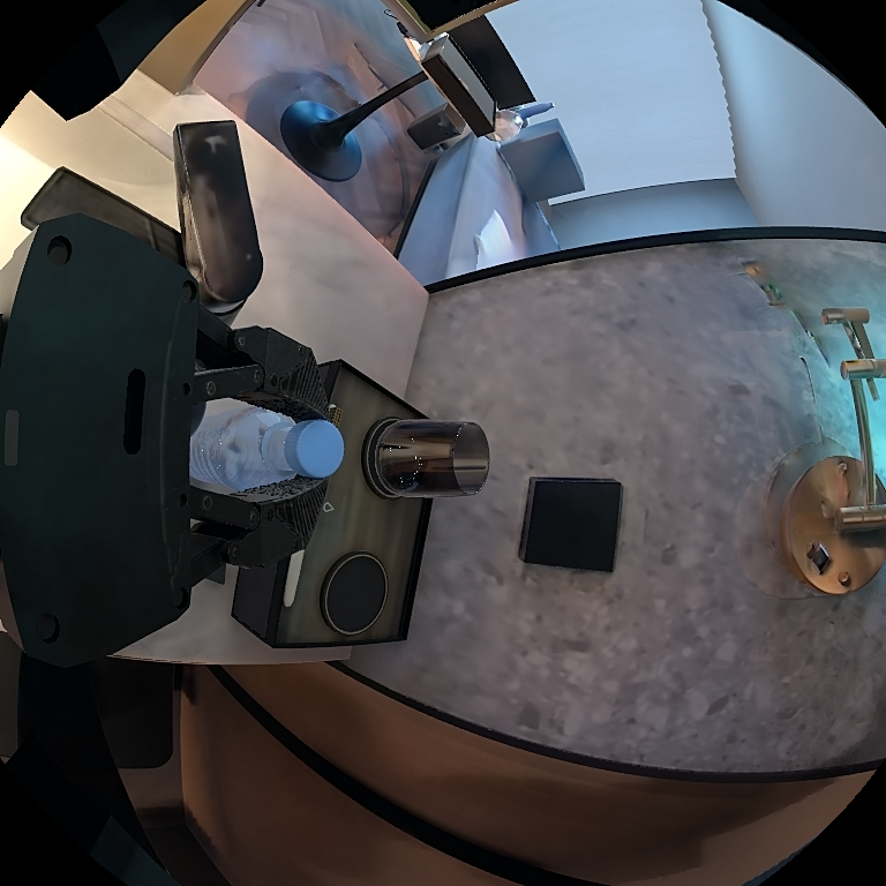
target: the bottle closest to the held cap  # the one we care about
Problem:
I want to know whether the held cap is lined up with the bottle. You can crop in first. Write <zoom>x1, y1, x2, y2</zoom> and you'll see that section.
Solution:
<zoom>220, 370, 340, 490</zoom>
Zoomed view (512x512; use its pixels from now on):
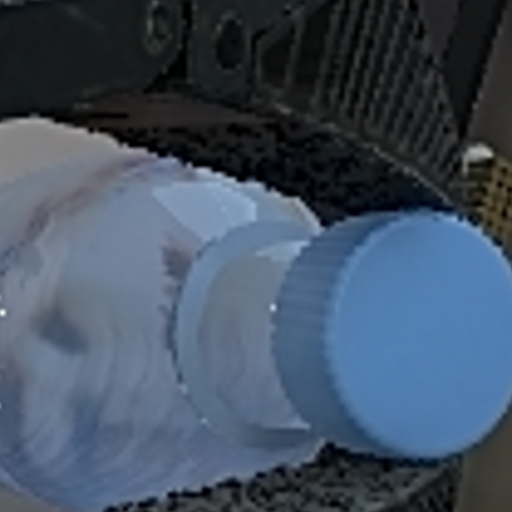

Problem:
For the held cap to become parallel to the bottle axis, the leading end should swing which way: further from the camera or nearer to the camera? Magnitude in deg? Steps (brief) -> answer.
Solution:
If it were straight, the held cap would be seen about 35° from end-on
It's seen about 31° from end-on
Its rear end leans 35 - 31 = 4° nearer to the camera, so its leading end points further from the camera
Answer: 4° nearer
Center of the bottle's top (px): [313, 334]
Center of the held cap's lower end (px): [374, 334]
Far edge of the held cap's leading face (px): [470, 333]
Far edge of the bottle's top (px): [388, 334]
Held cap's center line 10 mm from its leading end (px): [416, 335]
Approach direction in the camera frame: [-0.82, 0.02, 0.57]
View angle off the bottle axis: 33°
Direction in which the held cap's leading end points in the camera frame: [-0.79, 0.00, 0.62]
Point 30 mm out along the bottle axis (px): [445, 333]
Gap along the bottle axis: 15.2 mm
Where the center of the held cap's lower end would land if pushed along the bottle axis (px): [311, 335]
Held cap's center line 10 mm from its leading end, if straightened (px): [420, 333]
